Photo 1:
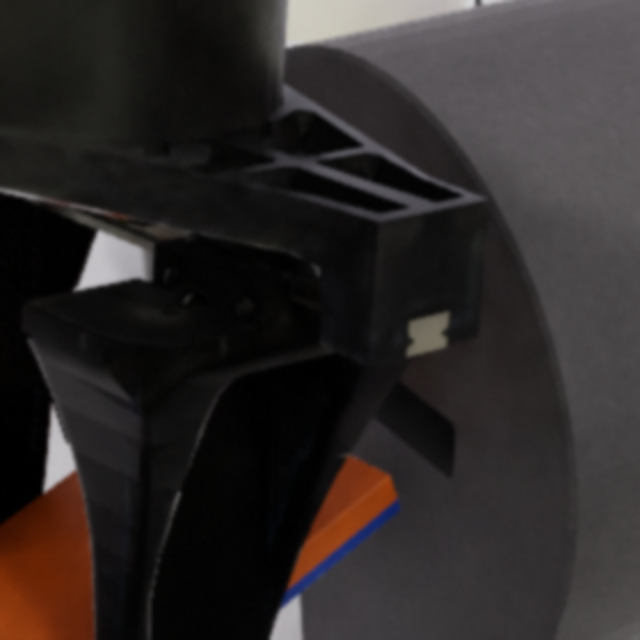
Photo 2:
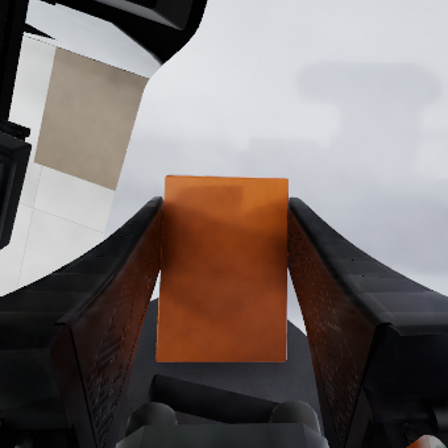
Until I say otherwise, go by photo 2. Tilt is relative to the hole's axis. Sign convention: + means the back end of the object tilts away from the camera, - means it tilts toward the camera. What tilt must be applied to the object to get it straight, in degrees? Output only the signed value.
-15
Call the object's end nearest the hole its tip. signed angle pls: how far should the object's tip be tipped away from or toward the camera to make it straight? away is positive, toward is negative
+15°
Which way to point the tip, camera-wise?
Away from the camera.
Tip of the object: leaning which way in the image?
Right
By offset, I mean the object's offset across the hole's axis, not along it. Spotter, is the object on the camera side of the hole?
No
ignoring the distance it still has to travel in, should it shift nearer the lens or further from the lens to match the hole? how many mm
nearer the lens, 6.7 mm
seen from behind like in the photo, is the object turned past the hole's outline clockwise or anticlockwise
anticlockwise
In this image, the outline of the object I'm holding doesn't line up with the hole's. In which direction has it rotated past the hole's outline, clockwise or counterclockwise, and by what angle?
Counterclockwise, 5°.
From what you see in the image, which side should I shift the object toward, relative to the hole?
The right
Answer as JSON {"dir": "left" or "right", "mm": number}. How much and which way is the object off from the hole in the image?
{"dir": "left", "mm": 1.8}
